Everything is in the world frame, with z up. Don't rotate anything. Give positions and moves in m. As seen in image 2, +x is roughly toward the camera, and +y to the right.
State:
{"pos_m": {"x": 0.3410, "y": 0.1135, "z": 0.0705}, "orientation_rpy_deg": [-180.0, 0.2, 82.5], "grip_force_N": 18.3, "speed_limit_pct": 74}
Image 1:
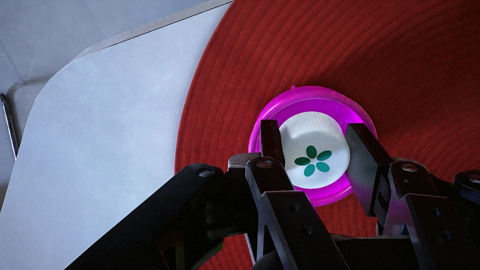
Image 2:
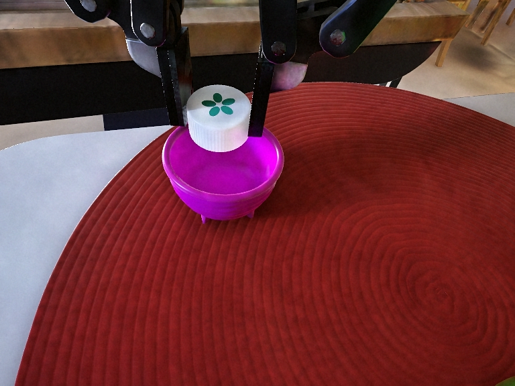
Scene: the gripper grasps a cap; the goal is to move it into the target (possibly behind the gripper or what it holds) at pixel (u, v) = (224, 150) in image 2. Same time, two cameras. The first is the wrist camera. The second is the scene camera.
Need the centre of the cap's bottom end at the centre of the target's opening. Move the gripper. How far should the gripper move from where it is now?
{"x": 0.0095, "y": 0.0026, "z": -0.0049}
